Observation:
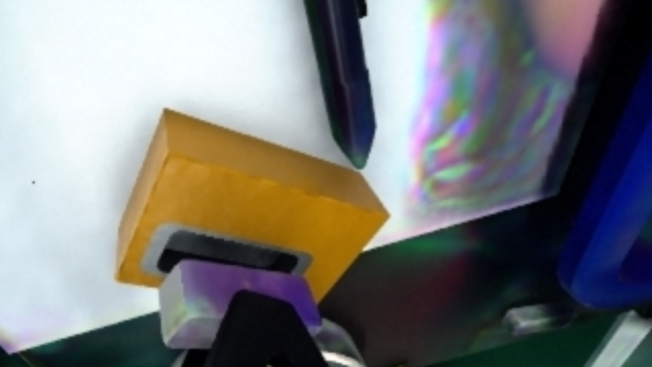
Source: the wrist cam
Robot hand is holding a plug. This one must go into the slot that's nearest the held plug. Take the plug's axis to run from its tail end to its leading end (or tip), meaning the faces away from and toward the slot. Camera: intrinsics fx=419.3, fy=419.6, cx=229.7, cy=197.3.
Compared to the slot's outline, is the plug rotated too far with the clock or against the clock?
with
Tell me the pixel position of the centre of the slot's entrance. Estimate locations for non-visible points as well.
(230, 263)
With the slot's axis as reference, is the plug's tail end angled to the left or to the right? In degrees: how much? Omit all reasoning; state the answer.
1.1° right
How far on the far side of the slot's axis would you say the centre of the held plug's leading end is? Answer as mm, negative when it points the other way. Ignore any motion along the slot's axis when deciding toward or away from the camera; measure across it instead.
-4.5
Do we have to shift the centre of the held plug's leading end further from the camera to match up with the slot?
yes
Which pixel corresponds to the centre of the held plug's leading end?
(234, 279)
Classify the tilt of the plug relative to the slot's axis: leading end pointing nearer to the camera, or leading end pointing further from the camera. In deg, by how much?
9.4° nearer
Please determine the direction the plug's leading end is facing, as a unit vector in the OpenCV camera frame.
[-0.20, -0.73, 0.66]
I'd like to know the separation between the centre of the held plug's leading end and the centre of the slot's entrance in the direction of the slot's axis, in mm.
9.5
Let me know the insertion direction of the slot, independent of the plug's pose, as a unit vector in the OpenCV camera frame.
[-0.16, -0.62, 0.77]
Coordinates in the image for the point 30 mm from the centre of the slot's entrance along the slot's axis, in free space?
(252, 362)
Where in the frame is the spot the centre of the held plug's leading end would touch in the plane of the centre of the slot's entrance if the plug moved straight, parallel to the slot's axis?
(228, 252)
